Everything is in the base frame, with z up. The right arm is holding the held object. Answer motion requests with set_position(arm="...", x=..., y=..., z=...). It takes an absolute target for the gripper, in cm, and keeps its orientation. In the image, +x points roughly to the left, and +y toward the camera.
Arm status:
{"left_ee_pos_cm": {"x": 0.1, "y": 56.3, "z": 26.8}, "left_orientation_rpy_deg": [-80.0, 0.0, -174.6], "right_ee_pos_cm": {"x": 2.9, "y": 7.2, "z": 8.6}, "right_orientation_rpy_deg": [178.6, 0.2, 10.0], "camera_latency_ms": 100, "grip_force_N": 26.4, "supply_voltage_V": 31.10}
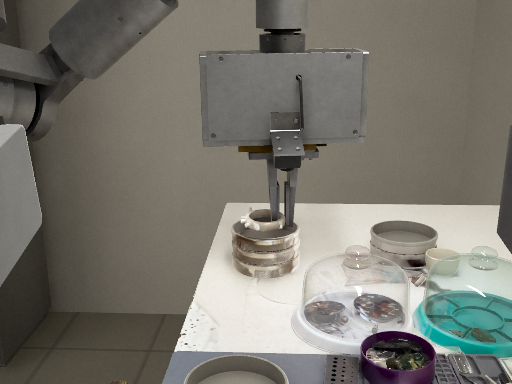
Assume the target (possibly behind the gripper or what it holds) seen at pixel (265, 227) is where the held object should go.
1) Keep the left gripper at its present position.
set_position(arm="left", x=0.1, y=56.3, z=26.8)
